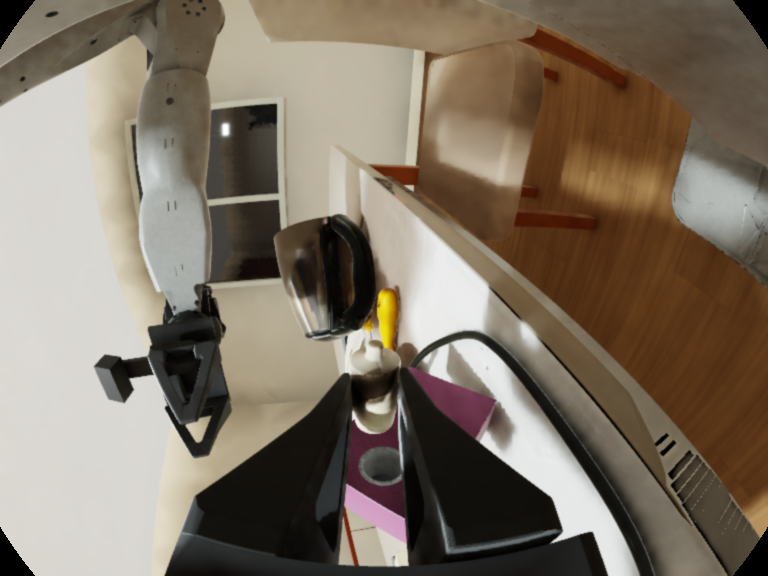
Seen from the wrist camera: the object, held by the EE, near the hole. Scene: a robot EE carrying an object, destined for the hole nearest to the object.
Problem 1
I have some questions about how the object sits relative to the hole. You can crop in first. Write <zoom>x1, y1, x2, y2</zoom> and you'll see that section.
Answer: <zoom>320, 330, 510, 520</zoom>
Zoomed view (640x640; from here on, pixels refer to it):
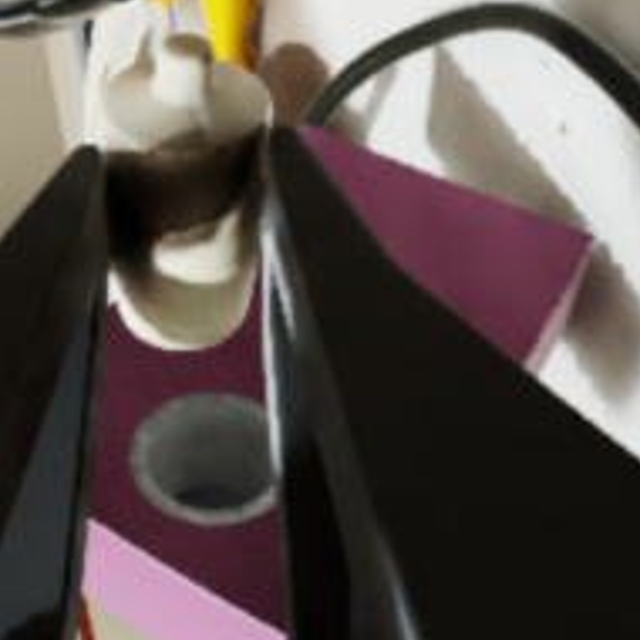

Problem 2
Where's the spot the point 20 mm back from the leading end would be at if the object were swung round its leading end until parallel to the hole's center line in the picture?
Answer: [184, 185]

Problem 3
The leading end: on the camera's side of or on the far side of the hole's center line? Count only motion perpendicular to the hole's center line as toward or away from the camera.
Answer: Far side

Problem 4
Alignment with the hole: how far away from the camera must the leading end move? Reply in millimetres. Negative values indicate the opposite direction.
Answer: -2

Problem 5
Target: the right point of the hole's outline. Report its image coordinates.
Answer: [282, 456]

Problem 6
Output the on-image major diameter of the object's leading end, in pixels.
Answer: 130

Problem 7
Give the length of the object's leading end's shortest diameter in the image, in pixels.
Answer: 93

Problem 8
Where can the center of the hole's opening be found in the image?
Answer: [213, 455]

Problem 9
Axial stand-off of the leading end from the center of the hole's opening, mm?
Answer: 30 mm

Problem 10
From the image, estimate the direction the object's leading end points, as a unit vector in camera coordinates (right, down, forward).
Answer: [-0.03, 0.92, 0.39]

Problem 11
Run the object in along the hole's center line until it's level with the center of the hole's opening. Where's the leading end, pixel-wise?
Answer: [181, 444]

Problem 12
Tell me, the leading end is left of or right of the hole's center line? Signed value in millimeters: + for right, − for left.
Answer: -5

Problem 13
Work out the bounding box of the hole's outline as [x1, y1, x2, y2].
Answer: [144, 403, 282, 511]
